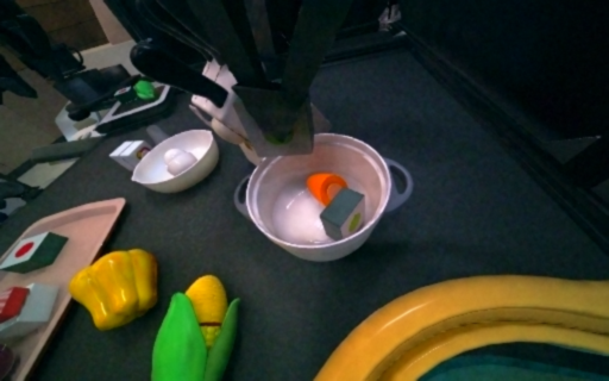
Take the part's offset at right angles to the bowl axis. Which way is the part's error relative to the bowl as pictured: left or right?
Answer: Left
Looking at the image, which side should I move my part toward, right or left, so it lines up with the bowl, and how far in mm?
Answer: Right, 12 mm
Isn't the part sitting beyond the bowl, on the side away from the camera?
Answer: Yes
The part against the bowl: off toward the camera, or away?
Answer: away
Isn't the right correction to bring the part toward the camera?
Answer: Yes
